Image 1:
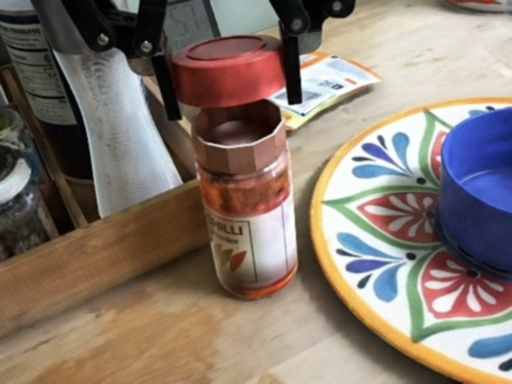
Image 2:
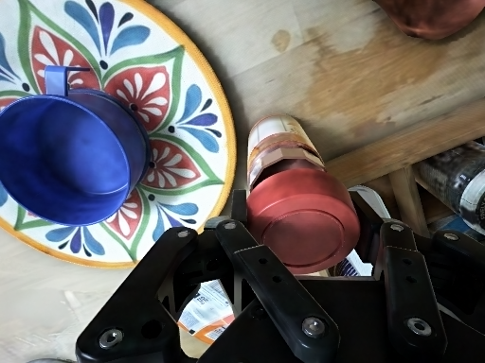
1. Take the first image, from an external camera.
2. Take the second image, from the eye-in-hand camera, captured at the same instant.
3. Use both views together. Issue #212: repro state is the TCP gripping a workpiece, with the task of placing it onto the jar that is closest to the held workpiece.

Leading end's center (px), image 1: (231, 87)
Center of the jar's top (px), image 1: (237, 119)
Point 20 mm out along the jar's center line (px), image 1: (232, 85)
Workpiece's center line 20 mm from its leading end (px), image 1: (225, 47)
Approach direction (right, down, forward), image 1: [0.11, 0.76, 0.65]
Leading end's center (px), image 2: (296, 212)
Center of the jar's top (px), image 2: (291, 195)
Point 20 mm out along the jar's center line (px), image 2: (296, 212)
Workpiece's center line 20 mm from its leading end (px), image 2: (303, 240)
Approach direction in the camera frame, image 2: [0.01, -0.40, 0.92]
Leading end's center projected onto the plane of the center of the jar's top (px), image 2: (291, 196)
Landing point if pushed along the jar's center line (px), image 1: (236, 118)
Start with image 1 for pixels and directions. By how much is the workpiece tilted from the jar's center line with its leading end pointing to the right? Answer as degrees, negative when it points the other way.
0
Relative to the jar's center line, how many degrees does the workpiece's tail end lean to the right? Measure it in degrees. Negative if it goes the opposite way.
0
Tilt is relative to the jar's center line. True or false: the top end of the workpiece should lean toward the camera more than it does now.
True
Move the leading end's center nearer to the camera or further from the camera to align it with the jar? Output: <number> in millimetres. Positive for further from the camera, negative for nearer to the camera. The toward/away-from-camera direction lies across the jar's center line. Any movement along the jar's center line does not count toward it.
-1
